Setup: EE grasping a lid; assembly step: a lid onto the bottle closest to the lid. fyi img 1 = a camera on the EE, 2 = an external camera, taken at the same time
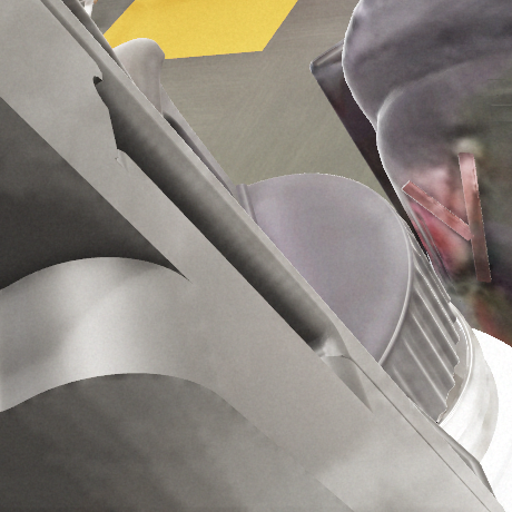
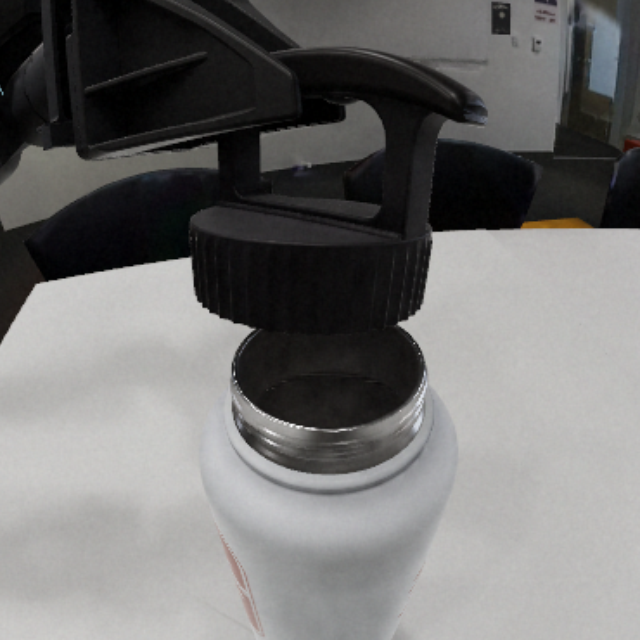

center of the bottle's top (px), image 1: (339, 367)
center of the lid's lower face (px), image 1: (293, 377)
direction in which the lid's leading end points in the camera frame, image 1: [0.52, 0.64, 0.56]
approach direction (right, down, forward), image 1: [0.35, 0.77, 0.54]
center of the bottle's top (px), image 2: (328, 358)
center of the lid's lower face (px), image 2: (309, 288)
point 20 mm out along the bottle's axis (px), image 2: (327, 300)
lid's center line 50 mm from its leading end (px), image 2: (312, 117)
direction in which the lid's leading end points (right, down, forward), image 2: [0.01, 0.88, 0.48]
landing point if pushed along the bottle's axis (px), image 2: (311, 328)
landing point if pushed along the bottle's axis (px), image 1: (315, 426)

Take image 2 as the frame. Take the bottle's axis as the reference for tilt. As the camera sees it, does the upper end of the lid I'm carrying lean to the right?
Yes

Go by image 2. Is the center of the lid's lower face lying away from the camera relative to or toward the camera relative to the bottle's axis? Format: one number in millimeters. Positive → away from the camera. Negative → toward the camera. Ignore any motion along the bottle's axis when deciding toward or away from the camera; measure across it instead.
+15.1

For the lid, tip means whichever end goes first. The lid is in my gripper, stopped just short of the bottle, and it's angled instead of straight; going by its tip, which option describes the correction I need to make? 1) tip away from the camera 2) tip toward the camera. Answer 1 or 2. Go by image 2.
1

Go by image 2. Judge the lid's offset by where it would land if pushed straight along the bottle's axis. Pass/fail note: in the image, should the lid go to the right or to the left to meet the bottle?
To the right

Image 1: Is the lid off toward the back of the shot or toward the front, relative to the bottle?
Toward the front

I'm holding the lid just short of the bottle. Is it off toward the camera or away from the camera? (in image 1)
It's off toward the camera.

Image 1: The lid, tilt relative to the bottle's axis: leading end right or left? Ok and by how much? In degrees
right, 12°

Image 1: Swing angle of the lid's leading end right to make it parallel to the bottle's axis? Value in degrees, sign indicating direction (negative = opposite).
-12

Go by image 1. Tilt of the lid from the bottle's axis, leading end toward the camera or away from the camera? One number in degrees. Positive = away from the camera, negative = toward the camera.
+3

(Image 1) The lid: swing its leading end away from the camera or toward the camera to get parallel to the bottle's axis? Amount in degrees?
toward, 3°
